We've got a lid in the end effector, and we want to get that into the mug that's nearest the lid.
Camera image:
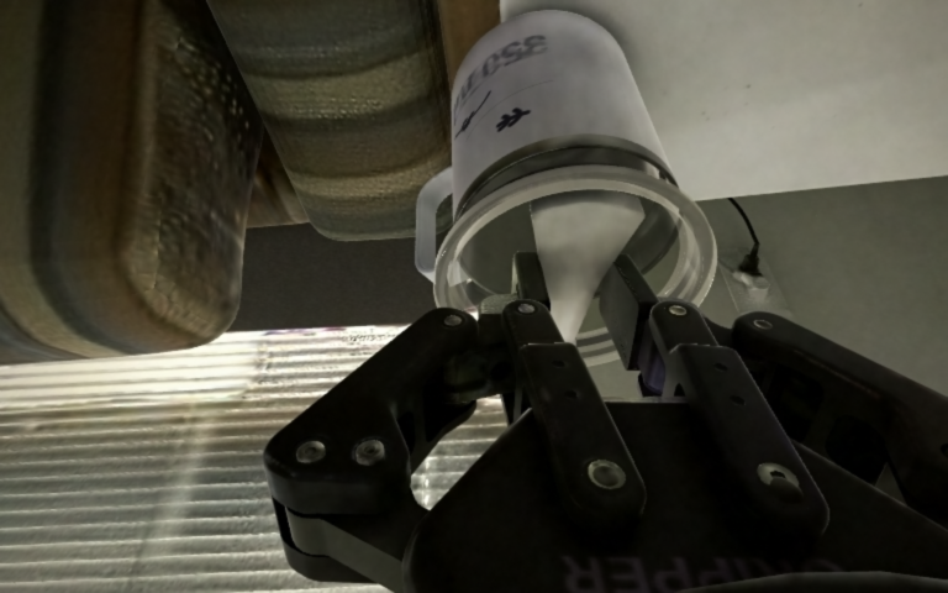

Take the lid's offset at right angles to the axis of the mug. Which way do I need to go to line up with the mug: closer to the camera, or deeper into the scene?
Deeper into the scene.
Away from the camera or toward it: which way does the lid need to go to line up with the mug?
away
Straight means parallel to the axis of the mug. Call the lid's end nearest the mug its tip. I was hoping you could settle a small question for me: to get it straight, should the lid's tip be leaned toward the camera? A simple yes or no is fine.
Yes
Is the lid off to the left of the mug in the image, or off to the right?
It's off to the left.
